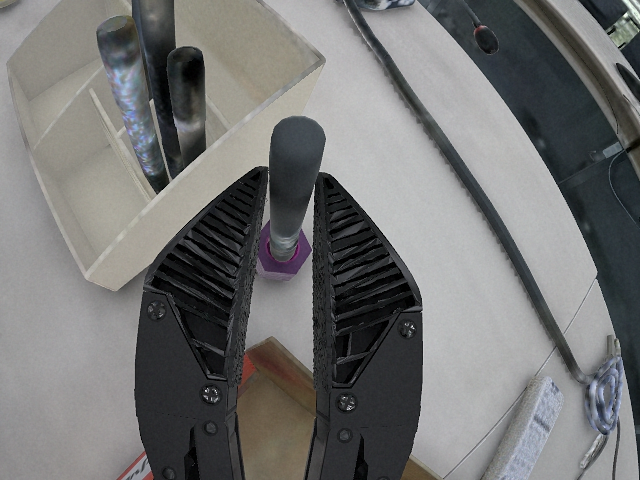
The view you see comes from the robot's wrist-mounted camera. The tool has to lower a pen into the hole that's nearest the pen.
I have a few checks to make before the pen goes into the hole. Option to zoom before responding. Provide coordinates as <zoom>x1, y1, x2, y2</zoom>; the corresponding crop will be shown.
<zoom>240, 200, 340, 300</zoom>
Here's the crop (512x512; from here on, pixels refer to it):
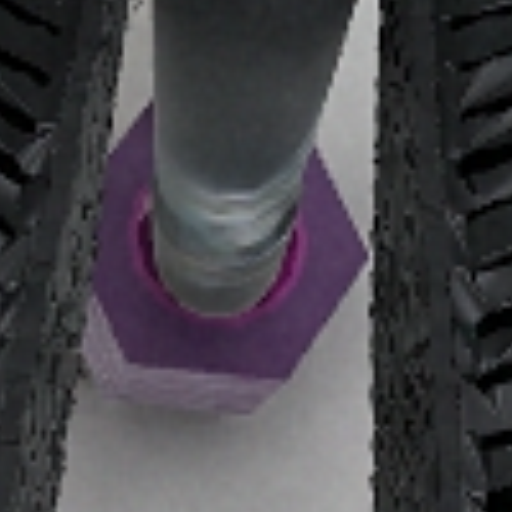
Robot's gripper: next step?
Tilt the pen's top 8 deg right and 4 deg up in the image, pivoting on its lower end. Move the pen 4.1 mm up in the image. Then slide it straight in.
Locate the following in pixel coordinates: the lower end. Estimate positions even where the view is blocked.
(216, 265)
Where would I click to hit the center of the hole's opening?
(218, 237)
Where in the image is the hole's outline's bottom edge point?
(215, 317)
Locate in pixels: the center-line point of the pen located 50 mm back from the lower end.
(229, 164)
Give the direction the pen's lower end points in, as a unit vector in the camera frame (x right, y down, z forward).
[-0.14, 0.23, 0.96]
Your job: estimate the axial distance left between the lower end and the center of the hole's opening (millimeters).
1.2 mm
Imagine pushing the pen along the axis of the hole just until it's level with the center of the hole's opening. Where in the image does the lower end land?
(214, 267)
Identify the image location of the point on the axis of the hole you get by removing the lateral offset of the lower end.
(219, 234)
